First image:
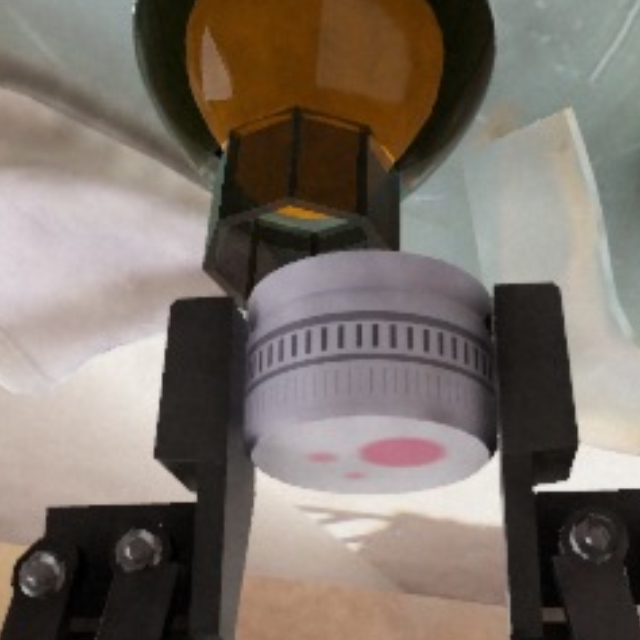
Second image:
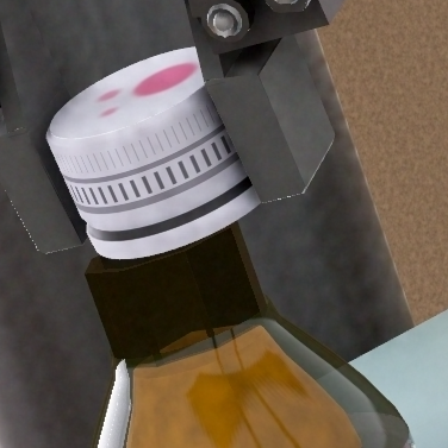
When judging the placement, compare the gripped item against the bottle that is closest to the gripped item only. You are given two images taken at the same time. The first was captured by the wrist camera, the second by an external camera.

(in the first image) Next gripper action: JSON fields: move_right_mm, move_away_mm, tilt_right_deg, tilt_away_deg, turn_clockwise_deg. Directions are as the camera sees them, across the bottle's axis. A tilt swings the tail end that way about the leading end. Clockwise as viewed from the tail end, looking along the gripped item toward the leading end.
{"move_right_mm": -8.5, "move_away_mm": -1.7, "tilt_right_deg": -2, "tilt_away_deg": -10, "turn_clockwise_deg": 0}
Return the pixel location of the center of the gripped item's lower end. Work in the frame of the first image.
(370,312)
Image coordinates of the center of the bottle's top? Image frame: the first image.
(301,267)
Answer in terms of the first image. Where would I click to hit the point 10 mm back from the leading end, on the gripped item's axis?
(370,390)
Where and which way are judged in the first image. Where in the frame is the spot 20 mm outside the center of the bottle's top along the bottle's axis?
(291,409)
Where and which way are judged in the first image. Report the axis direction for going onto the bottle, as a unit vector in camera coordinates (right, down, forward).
[0.01, -0.83, 0.55]
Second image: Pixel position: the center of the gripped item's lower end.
(188,206)
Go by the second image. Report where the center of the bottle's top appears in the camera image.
(160,243)
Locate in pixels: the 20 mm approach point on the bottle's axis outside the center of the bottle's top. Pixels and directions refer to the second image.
(113,113)
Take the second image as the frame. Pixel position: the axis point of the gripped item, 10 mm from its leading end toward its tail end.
(161,144)
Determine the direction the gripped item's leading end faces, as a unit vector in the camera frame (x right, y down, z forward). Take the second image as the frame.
[0.37, 0.86, 0.35]
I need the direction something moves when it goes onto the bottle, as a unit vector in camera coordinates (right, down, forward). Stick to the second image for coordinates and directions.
[0.32, 0.93, 0.20]
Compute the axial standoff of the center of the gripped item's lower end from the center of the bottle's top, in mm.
5
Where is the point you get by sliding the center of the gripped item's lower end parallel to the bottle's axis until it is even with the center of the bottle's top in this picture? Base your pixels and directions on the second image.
(200,238)
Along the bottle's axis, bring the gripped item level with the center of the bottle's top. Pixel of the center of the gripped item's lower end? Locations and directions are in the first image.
(370,279)
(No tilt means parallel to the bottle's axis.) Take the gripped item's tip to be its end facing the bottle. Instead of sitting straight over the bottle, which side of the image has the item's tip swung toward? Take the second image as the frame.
Right
